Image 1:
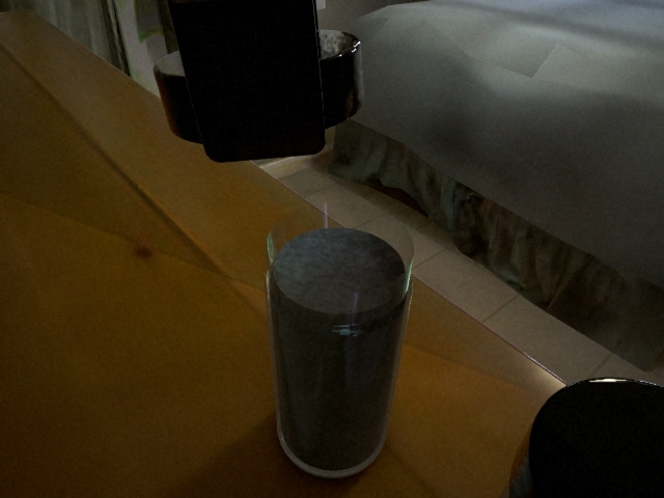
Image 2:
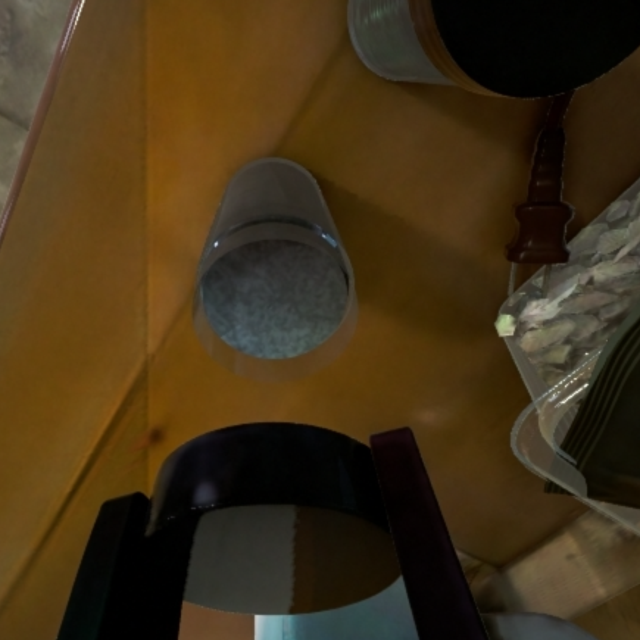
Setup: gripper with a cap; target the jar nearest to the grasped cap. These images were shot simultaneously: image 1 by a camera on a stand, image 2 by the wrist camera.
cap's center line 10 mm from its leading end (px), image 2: (273, 551)
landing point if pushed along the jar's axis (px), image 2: (273, 360)
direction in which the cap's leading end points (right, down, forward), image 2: [-0.01, -0.61, 0.79]

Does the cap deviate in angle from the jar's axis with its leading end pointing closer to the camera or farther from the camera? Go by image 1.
closer

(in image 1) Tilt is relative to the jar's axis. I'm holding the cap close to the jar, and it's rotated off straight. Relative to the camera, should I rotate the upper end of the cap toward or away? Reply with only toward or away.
toward

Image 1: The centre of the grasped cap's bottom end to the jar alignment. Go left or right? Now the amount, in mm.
right, 17.5 mm

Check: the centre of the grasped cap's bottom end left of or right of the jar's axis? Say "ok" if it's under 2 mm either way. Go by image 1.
left
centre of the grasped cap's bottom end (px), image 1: (267, 109)

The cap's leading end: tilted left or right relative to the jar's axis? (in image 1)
right

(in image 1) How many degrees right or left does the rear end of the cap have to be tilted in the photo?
7° right.
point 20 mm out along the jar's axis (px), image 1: (341, 205)
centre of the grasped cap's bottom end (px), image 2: (274, 494)

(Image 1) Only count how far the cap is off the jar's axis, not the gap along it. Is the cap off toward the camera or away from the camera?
away from the camera

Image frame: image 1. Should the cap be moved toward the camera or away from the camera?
toward the camera
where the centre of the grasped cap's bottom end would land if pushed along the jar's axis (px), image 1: (277, 250)
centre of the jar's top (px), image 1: (339, 266)
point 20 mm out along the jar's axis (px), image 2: (276, 346)
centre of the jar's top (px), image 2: (275, 300)

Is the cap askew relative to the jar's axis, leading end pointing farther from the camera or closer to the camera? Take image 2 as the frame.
closer

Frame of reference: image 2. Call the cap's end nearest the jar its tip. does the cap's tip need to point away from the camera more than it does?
yes

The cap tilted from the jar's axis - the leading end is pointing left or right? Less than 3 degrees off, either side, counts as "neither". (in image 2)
neither

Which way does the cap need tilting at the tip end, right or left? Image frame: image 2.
Left
